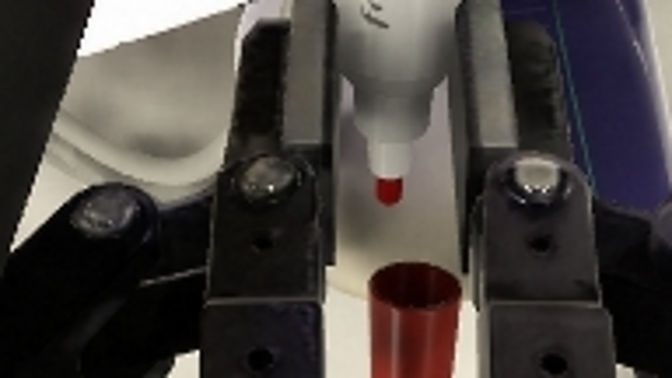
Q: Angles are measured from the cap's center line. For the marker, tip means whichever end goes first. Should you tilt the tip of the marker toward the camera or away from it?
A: toward

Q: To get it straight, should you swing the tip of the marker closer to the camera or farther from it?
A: closer

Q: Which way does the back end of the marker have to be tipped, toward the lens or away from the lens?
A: Away from the lens

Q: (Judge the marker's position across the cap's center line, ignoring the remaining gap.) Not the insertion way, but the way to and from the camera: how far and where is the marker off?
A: 3.9 mm too close to the camera

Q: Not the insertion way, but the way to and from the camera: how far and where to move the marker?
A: 3.9 mm farther from the camera

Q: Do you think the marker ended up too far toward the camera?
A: Yes

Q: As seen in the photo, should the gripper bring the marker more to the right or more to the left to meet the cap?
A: It should bring it more to the right.
